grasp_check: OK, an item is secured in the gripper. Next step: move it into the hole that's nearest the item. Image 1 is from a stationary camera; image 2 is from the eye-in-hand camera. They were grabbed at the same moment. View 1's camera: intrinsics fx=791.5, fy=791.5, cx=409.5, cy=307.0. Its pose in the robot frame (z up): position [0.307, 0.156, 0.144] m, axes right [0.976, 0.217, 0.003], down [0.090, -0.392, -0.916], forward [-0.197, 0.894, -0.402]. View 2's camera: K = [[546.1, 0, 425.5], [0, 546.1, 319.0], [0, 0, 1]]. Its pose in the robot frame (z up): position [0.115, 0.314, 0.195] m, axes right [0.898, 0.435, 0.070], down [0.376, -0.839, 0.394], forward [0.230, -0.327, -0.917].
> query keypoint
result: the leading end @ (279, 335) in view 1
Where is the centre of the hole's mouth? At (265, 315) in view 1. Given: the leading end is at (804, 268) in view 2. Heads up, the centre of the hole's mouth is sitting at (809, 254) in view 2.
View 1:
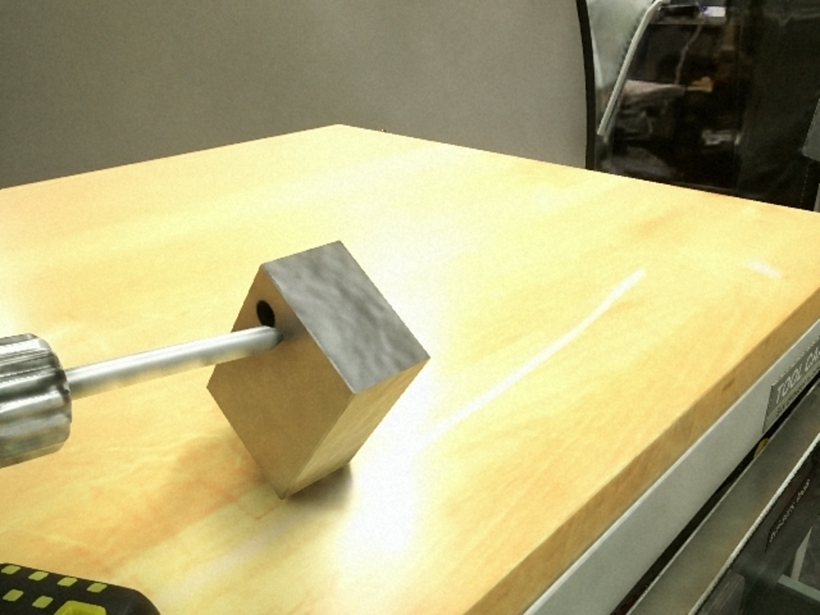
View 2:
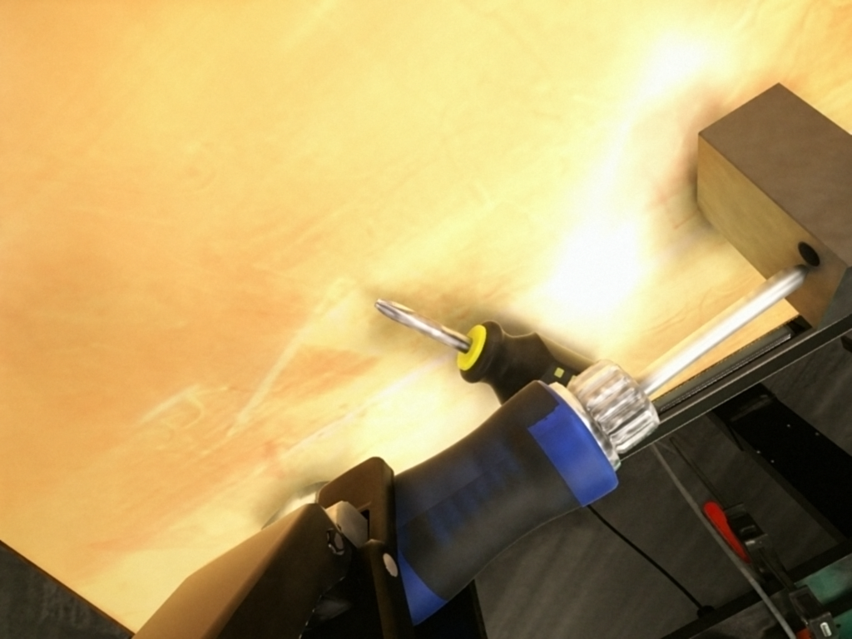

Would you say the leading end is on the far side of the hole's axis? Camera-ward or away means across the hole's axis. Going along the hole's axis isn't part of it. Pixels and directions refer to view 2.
yes
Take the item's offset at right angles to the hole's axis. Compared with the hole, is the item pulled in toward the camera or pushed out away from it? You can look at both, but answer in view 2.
Pushed out
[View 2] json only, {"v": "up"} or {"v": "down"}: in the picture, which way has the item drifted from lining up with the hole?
{"v": "down"}
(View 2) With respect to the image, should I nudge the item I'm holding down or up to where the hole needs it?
up
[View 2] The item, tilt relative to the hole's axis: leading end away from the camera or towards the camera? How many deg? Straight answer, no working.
7.1° away
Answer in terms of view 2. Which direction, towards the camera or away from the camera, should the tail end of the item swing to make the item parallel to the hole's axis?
away
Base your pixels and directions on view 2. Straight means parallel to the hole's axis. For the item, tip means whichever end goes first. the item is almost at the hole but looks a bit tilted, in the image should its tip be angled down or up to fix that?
its tip should be angled down.
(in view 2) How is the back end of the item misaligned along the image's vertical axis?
Tilted down
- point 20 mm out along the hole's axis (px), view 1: (196, 340)
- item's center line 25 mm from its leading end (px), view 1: (190, 354)
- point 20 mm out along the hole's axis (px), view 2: (739, 294)
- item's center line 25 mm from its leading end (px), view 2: (729, 320)
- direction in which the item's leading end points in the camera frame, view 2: [0.82, -0.58, -0.02]
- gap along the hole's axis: 0.4 mm
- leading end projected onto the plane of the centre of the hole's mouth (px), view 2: (805, 267)
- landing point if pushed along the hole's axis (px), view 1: (280, 335)
